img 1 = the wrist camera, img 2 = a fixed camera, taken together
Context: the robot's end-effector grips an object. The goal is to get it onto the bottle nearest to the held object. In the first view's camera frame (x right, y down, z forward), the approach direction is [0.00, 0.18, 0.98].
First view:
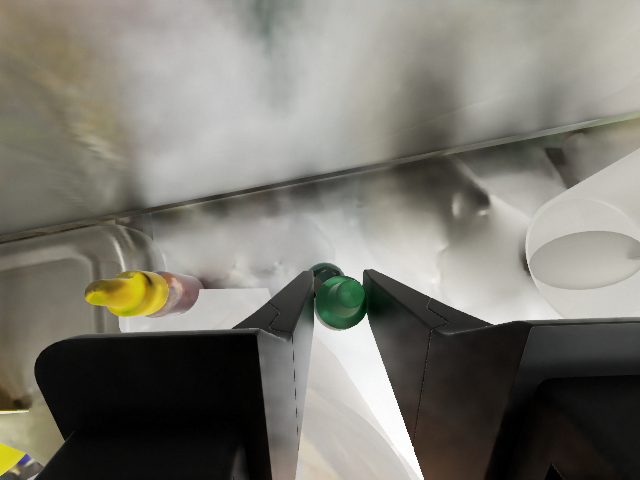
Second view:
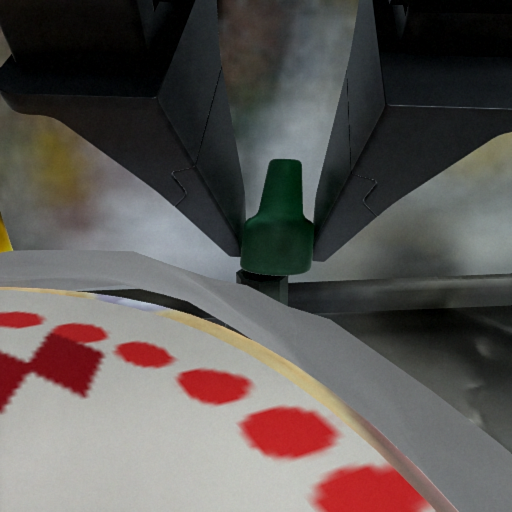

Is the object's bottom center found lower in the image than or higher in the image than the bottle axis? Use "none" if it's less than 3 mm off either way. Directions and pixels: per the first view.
lower
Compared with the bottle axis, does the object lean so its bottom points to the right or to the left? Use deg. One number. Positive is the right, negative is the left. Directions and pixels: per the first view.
-1
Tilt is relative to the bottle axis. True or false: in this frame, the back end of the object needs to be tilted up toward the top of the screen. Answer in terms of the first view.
False
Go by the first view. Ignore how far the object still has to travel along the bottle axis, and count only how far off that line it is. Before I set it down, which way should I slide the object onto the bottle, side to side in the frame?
Left
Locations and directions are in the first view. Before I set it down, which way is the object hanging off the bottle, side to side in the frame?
Right
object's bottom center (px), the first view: [338, 305]
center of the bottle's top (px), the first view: [326, 284]
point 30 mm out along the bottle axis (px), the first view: [327, 282]
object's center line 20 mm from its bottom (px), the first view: [342, 297]
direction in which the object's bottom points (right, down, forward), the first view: [-0.02, 0.37, 0.93]
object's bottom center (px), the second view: [275, 269]
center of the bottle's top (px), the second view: [261, 273]
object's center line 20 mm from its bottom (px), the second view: [278, 198]
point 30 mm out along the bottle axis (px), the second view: [261, 175]
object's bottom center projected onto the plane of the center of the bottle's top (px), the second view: [275, 285]
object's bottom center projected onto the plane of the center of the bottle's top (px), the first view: [337, 304]
